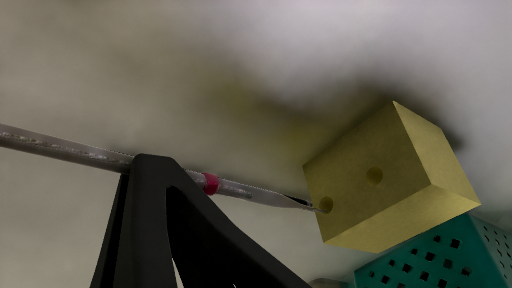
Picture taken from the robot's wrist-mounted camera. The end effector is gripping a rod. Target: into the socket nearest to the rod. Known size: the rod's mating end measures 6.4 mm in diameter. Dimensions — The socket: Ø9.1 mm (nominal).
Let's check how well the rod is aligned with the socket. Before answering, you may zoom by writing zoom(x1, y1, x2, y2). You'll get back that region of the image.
zoom(270, 170, 370, 270)
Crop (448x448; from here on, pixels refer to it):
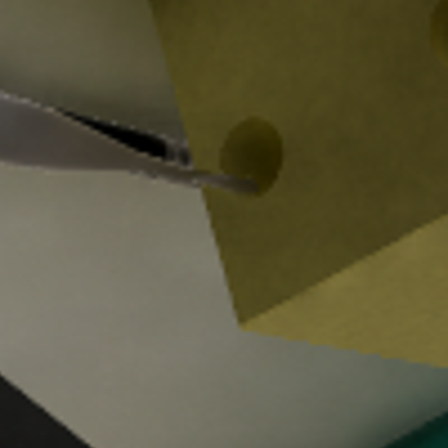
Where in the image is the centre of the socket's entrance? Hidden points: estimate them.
(250, 158)
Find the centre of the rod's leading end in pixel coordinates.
(256, 189)
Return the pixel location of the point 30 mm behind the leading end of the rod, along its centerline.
(60, 143)
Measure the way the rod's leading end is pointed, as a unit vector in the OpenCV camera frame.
[0.74, 0.25, 0.62]
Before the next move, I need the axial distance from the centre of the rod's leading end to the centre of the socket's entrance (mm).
4 mm
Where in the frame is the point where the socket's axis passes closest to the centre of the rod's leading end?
(228, 152)
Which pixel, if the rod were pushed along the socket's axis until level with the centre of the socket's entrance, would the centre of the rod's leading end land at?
(278, 195)
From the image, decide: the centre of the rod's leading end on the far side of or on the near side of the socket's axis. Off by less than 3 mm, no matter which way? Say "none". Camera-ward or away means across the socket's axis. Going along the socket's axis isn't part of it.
near side
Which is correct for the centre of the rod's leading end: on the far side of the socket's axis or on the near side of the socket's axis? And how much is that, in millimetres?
near side, 5 mm
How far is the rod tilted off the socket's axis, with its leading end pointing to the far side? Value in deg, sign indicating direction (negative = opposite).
1
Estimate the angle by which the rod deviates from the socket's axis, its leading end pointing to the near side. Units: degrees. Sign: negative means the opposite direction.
-1
